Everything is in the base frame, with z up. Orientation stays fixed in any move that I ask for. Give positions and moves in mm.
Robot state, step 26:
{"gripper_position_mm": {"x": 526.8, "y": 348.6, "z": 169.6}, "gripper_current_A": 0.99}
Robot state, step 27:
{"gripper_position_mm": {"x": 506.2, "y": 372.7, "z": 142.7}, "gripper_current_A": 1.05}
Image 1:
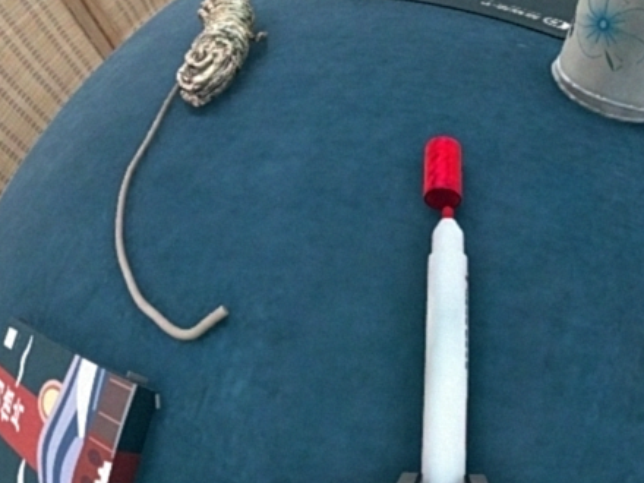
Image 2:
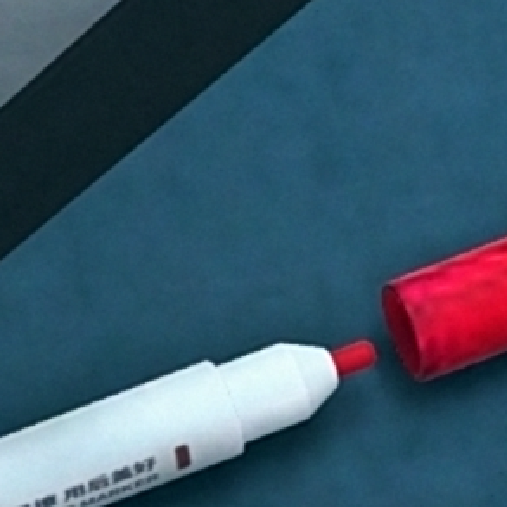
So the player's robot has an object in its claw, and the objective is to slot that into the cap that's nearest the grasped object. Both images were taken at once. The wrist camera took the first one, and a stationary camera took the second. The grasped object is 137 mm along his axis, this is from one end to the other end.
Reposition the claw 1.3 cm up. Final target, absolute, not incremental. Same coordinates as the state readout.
{"x": 506.2, "y": 372.7, "z": 155.7}
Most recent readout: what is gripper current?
1.05 A
